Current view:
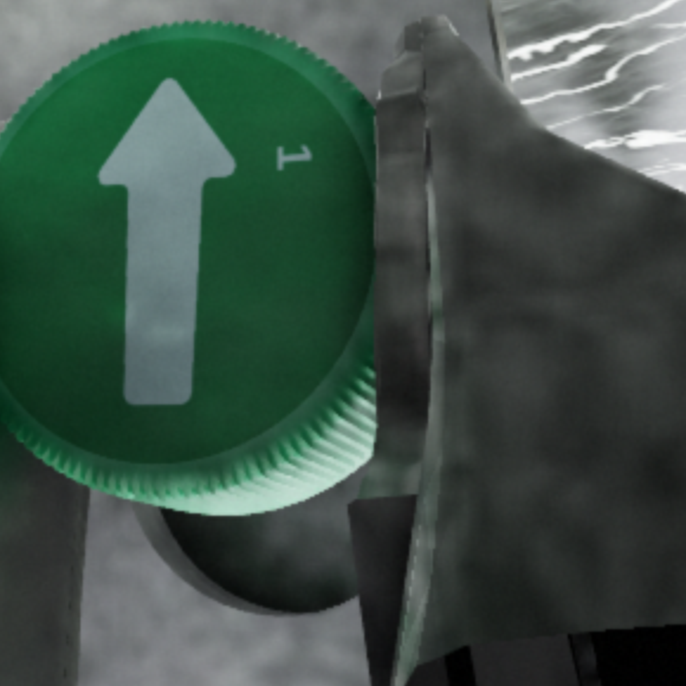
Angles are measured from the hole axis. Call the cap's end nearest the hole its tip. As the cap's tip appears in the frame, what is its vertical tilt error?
Tip tilted down
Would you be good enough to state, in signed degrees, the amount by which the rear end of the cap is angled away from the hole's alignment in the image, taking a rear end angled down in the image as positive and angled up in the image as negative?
-2°
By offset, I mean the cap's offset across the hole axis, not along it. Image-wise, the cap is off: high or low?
High
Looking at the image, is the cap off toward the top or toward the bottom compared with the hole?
It's off toward the top of the image.
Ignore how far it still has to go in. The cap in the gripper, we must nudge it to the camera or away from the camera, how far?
Away from the camera, 5.3 mm.
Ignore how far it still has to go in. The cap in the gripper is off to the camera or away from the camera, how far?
To the camera, 5.3 mm.
